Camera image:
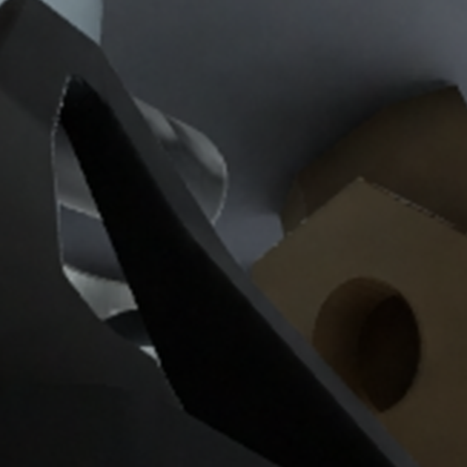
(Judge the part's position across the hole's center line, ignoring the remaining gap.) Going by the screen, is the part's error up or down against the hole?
The error is up on the screen.

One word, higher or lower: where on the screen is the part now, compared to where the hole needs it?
higher

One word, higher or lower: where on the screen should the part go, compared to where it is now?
lower

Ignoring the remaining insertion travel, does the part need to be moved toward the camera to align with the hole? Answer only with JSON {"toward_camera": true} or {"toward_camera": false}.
{"toward_camera": true}

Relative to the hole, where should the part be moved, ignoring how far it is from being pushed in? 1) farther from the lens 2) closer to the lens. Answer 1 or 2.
2

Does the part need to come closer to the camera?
Yes.

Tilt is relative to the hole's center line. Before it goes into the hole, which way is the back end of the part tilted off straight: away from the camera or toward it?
The back end is tilted 4° toward the camera.
